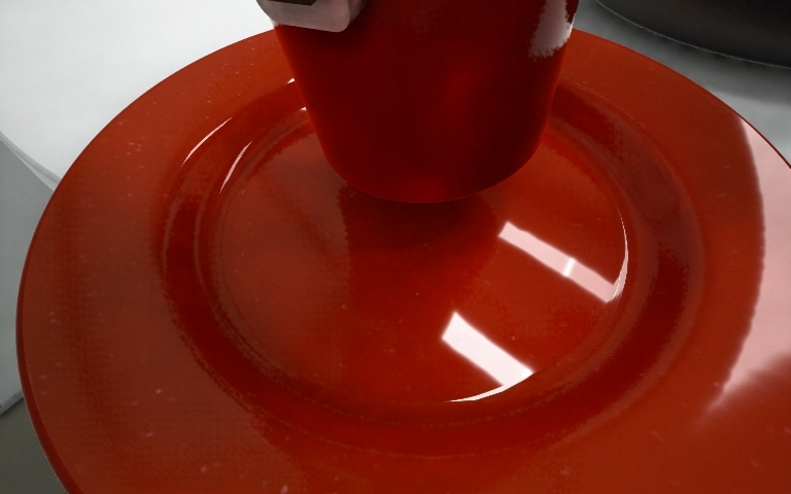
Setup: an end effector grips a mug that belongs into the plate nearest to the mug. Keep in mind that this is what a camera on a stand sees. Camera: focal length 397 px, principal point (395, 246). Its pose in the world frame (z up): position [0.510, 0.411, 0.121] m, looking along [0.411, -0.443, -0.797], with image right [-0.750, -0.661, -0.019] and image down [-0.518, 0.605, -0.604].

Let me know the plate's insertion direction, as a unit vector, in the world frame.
[0.00, 0.00, -1.00]
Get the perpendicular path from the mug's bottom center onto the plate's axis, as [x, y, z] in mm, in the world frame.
[-5.0, 10.3, 0.0]
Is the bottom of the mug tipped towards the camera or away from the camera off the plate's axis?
away
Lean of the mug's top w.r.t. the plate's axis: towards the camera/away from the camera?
towards
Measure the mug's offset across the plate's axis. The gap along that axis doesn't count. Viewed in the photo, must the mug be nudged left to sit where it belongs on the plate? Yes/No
Yes
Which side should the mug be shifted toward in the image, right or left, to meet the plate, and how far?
Left, 2.2 mm
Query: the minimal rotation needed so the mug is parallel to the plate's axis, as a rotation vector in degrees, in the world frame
[5, -4, 0]
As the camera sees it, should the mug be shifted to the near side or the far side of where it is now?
the near side
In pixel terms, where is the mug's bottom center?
(429, 125)
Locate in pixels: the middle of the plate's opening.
(421, 159)
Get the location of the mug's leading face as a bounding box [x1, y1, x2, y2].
[325, 65, 542, 205]
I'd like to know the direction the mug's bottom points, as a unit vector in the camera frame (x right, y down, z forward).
[0.13, 0.58, 0.80]
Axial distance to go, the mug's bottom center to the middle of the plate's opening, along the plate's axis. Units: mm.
6.6 mm
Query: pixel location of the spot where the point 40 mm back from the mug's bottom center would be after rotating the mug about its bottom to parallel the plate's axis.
(436, 6)
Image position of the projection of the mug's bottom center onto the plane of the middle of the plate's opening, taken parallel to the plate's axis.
(428, 140)
